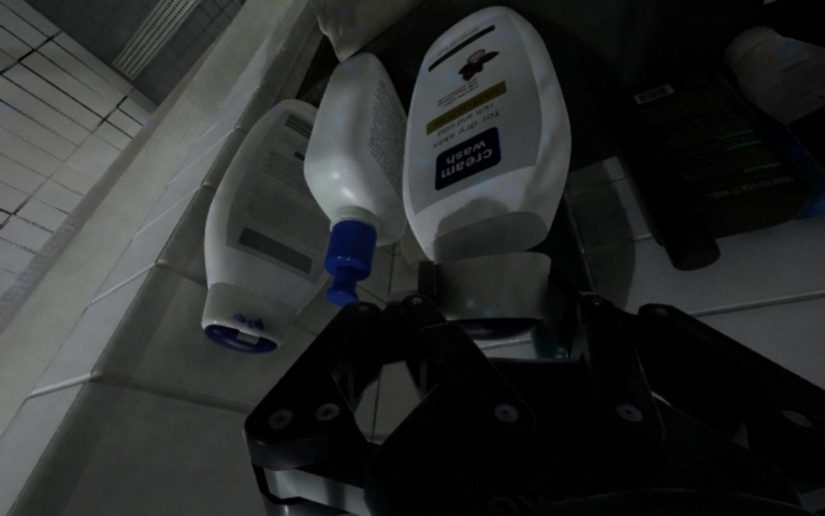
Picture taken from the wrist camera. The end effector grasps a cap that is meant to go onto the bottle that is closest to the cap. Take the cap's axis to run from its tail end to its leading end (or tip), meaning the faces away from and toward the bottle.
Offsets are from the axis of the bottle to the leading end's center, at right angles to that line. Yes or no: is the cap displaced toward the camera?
No
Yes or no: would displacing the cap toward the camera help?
Yes
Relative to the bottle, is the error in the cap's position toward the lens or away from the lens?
Away from the lens
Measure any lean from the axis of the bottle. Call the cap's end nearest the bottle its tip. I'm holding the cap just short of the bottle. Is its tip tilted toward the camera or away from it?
Toward the camera.
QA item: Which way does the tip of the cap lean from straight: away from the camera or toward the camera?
The tip leans 20° toward the camera.
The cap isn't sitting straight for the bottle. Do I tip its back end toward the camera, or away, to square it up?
Toward
